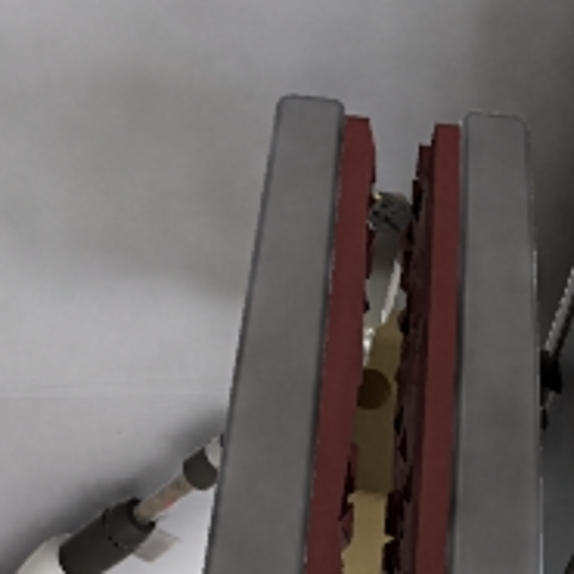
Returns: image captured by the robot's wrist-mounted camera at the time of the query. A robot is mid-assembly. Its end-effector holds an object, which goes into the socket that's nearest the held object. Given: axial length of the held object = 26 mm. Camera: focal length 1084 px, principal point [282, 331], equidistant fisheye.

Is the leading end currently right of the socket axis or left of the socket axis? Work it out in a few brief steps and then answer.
Leading end at [358, 353], socket at [368, 388]
Gap along the axis ≈ 7.6 mm
Pushed straight in, it lands at [347, 385]
Its miss has a component of 20.9 px left
Scale that way ≈ 8.85 px/mm
Offset = 20.9 / 8.85 = 2.4 mm
Answer: left
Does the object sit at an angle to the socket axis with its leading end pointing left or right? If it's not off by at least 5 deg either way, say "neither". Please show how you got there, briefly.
Leading end at [358, 353]
20 mm back along its center line: [381, 247]
If it were straight, that would be at [394, 248]
The difference has a component of 11.9 px left
At about 10.97 px/mm, that's 11.9 / 10.97 = 1.1 mm
Its tail end leans asin(1.1 / 20) = 3° that way, so its leading end points right
Answer: neither
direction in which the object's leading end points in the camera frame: [-0.05, 0.50, 0.87]
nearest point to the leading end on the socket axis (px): [380, 356]
